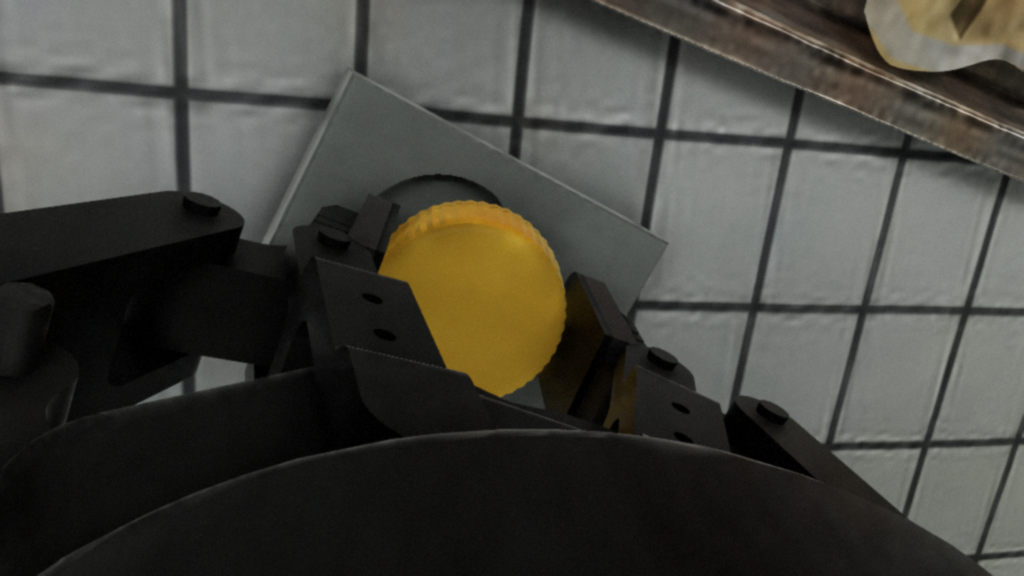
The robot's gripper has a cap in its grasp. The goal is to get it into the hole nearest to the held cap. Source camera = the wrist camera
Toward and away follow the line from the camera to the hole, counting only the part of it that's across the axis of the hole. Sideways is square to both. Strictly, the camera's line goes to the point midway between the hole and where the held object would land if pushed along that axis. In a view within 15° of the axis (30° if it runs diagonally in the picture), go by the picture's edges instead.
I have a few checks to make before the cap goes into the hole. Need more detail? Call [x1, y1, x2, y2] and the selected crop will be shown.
[200, 40, 630, 470]
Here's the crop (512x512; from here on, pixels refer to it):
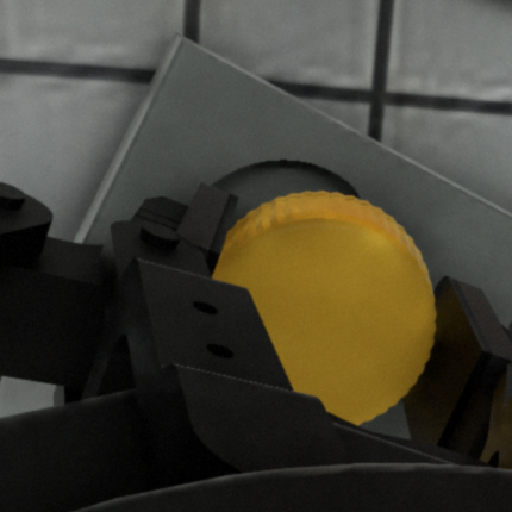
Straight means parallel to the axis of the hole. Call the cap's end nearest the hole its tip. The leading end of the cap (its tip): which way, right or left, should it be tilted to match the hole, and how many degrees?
Left, 9°
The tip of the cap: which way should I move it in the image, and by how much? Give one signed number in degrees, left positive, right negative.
9°
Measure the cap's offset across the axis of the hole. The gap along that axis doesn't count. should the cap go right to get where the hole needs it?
no
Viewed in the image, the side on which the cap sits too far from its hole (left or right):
Right
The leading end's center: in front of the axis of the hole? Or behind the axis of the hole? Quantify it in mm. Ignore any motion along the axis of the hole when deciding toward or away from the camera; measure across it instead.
behind, 2.0 mm
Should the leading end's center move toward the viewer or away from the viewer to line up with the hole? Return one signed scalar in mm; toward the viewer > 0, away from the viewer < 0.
2.0
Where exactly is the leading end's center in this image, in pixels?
(317, 300)
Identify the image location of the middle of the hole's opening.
(280, 267)
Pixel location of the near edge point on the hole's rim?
(226, 174)
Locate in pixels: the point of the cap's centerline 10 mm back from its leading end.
(318, 321)
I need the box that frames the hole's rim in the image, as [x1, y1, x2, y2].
[170, 159, 385, 366]
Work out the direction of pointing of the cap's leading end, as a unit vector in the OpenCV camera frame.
[-0.07, -0.34, 0.94]
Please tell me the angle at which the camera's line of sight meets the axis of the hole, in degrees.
20°
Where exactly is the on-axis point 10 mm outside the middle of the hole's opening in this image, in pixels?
(289, 283)
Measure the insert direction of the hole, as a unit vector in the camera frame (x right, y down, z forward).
[-0.25, -0.33, 0.91]
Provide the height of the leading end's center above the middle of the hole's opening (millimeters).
18.9 mm
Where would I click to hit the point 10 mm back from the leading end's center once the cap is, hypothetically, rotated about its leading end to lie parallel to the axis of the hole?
(329, 320)
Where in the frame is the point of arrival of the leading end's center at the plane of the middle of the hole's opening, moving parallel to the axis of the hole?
(298, 268)
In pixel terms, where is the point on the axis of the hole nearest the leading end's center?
(298, 299)
